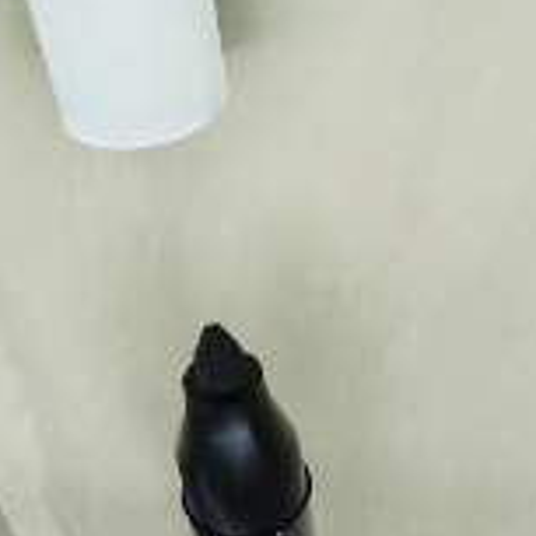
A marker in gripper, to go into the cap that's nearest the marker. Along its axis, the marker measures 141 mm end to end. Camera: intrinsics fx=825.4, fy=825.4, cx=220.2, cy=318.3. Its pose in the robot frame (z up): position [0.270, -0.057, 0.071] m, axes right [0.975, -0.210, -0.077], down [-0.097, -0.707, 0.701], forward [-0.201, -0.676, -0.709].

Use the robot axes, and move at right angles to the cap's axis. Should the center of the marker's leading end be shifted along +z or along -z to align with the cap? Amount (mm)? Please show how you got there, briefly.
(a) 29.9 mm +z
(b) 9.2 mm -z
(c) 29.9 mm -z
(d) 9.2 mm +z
Move right ≈ -1.7 mm, along [0.97, -0.07, -0.24]
Move farther from the camera ≈ 9.9 mm, along [-0.24, 0.01, -0.97]
z: -1.7 × -0.24 + 9.9 × -0.97 = -9.2 mm
Answer: b

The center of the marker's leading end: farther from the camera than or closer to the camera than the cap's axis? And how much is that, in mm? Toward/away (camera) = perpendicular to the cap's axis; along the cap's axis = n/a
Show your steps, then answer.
Leading end at (212, 326), cap at (144, 102)
Gap along the axis ≈ 18.4 mm
Pushed straight in, it lands at (178, 159)
Its miss has a component of 61.9 px closer to the camera
Scale that way ≈ 6.23 px/mm
Offset = 61.9 / 6.23 = 9.9 mm
Answer: Closer, 9.9 mm

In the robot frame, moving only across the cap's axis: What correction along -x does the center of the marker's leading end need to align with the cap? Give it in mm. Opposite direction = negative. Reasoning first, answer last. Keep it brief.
Move right ≈ -1.7 mm, along [0.97, -0.07, -0.24]
Move farther from the camera ≈ 9.9 mm, along [-0.24, 0.01, -0.97]
x: -1.7 × 0.97 + 9.9 × -0.24 = -4.0 mm
Answer: 4.0

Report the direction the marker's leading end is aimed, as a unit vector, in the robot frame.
[0.05, 1.00, -0.08]

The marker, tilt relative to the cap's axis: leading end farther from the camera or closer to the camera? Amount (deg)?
Farther, 5°

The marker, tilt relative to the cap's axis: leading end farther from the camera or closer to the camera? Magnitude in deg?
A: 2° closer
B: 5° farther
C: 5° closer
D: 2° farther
B

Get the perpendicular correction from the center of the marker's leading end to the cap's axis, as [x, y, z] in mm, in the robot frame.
[-4.0, 0.3, -9.2]
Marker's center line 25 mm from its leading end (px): (247, 495)
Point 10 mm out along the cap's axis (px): (165, 196)
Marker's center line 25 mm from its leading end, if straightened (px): (243, 481)
